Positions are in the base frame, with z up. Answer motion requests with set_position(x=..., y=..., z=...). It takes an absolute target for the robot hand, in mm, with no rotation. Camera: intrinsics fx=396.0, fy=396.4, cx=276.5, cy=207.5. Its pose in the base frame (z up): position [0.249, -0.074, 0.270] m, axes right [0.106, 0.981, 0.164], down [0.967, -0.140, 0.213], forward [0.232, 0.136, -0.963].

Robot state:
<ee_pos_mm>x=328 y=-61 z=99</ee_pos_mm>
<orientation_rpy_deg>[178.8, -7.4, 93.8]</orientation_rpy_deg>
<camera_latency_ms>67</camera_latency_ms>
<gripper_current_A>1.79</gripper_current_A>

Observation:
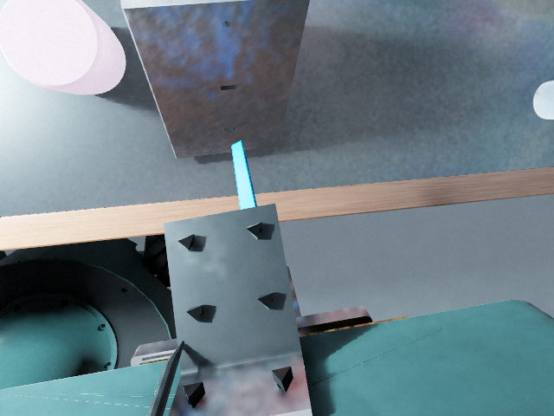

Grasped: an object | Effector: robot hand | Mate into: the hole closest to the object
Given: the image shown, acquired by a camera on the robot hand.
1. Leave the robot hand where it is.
set_position(x=328, y=-61, z=99)
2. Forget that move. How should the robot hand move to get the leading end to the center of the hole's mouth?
set_position(x=300, y=-61, z=87)
